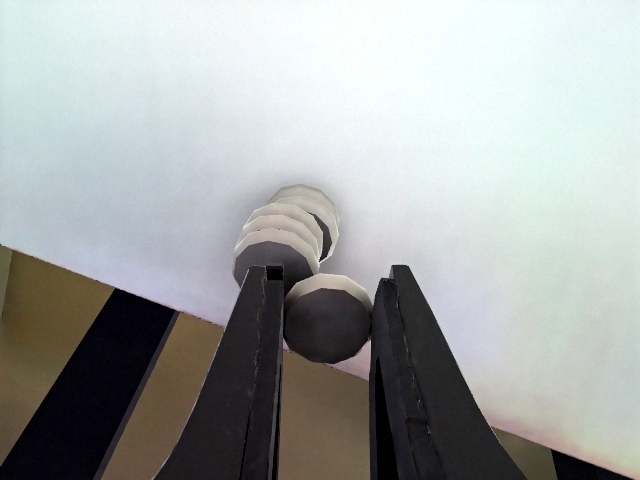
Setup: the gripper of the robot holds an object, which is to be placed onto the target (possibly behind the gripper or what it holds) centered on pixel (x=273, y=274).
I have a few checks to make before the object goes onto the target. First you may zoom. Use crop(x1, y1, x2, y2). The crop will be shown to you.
crop(140, 100, 520, 480)
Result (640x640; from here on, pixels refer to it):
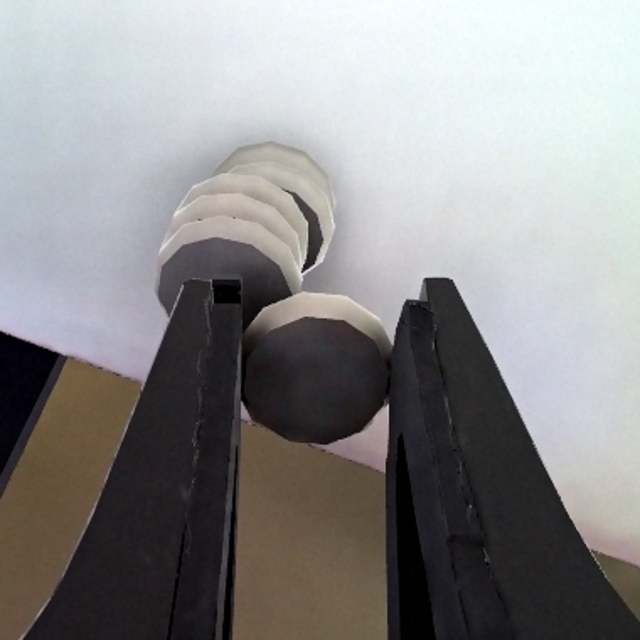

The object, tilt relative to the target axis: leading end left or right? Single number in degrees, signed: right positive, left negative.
-5

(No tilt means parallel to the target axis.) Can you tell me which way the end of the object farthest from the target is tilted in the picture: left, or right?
Right

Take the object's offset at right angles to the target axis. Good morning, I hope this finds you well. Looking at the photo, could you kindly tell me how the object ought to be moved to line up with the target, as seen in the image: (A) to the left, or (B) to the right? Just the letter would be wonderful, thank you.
A

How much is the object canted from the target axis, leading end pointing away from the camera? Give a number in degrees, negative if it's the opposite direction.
13

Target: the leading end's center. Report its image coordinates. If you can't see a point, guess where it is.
x=314, y=360

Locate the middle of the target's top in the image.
x=224, y=294

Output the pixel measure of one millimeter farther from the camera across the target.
7.4

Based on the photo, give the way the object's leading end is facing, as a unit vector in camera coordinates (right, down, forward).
[-0.02, -0.36, 0.93]

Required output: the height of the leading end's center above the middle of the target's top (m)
0.0080 m

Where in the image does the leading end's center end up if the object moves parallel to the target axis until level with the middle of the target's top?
x=322, y=313
